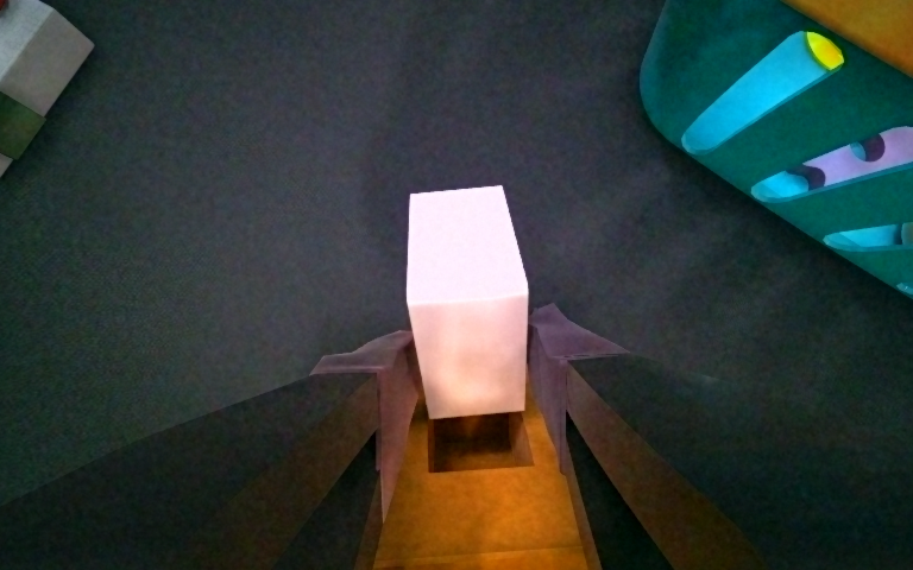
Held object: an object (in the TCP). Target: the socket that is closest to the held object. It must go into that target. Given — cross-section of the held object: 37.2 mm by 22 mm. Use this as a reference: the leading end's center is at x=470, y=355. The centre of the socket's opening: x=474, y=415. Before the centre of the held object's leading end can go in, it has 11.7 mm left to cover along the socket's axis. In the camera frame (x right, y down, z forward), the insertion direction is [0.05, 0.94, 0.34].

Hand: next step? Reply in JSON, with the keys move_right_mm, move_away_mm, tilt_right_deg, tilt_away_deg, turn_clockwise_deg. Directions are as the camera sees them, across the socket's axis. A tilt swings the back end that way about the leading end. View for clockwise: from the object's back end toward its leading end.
{"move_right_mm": 0.3, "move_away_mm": -8.8, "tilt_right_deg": 2, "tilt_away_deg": 21, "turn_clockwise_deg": -1}
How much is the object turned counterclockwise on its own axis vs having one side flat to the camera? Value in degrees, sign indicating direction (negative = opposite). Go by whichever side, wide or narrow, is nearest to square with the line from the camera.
1
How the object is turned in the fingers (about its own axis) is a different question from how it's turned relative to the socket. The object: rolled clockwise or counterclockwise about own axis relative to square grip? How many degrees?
4° counterclockwise
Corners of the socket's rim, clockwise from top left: x=428, y=377, x=509, y=372, x=536, y=465, x=426, y=473
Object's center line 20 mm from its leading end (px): x=466, y=296
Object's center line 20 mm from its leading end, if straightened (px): x=467, y=280
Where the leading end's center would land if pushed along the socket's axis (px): x=472, y=395
